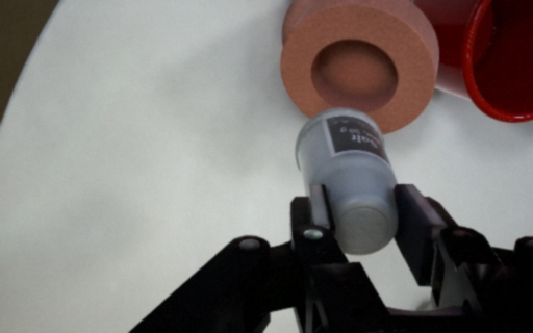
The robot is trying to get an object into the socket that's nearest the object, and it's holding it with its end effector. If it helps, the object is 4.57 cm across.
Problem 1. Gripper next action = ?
Tilt the object's rear end 14° left and 24° to the far side, pivoting on its leading end. Move the object 5.7 mm left and 13.4 mm to the near side. Then guide it straight in.
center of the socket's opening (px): x=352, y=78
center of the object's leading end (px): x=338, y=148
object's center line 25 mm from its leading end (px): x=344, y=170
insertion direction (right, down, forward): [0.35, -0.70, 0.63]
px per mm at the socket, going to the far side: 1.5
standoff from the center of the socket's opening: 42.5 mm
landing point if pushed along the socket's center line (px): x=355, y=99
